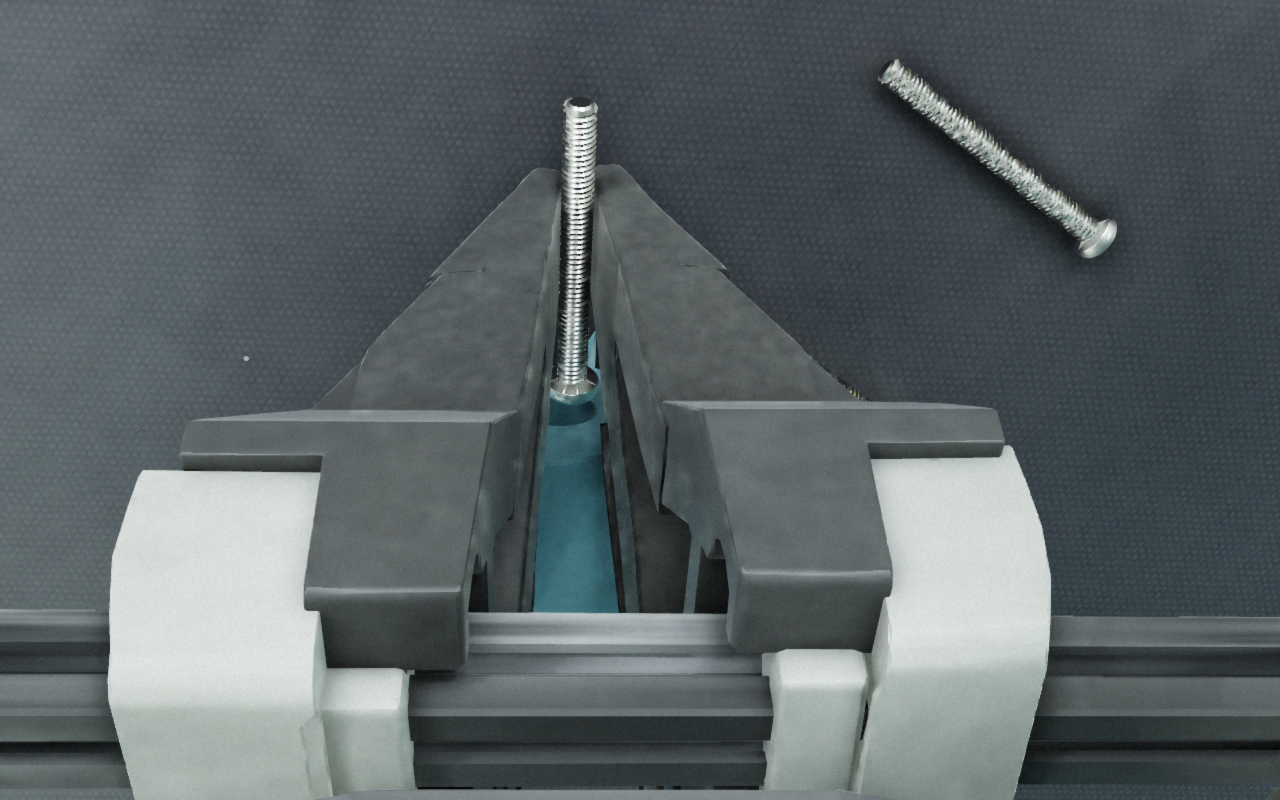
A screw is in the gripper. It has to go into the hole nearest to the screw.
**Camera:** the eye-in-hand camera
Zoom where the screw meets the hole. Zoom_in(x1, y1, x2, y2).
zoom_in(400, 140, 770, 510)
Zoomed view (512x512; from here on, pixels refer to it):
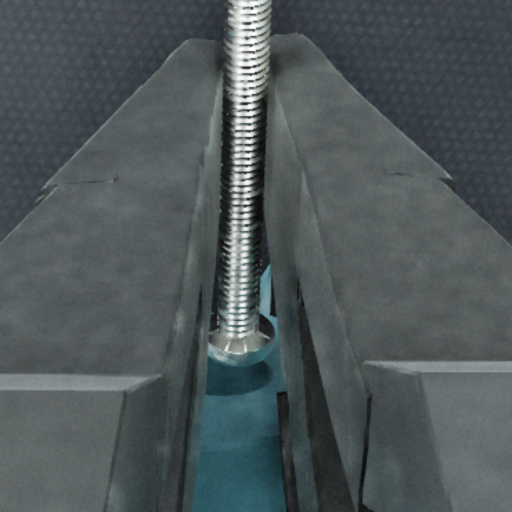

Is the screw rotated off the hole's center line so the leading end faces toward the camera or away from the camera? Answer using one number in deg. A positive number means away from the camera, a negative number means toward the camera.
14

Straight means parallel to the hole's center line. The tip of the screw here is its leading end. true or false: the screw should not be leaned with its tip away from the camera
true

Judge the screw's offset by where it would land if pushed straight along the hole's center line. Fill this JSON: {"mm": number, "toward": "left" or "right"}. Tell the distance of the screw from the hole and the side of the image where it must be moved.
{"mm": 1.5, "toward": "left"}

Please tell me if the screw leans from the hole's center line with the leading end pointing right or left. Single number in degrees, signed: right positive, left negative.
0

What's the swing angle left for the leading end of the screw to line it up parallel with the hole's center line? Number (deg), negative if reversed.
0

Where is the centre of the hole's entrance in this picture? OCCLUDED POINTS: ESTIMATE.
(220, 372)

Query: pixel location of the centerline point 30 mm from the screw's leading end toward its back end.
(245, 79)

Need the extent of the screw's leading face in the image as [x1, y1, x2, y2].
[200, 329, 273, 375]

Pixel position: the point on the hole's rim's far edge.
(221, 350)

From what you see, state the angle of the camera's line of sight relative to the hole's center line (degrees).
65 deg

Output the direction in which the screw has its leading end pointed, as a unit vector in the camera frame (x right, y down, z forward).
[-0.05, 0.78, 0.63]

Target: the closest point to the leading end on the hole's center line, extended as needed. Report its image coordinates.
(220, 350)

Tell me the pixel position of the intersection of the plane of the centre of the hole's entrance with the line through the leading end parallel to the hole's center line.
(236, 374)
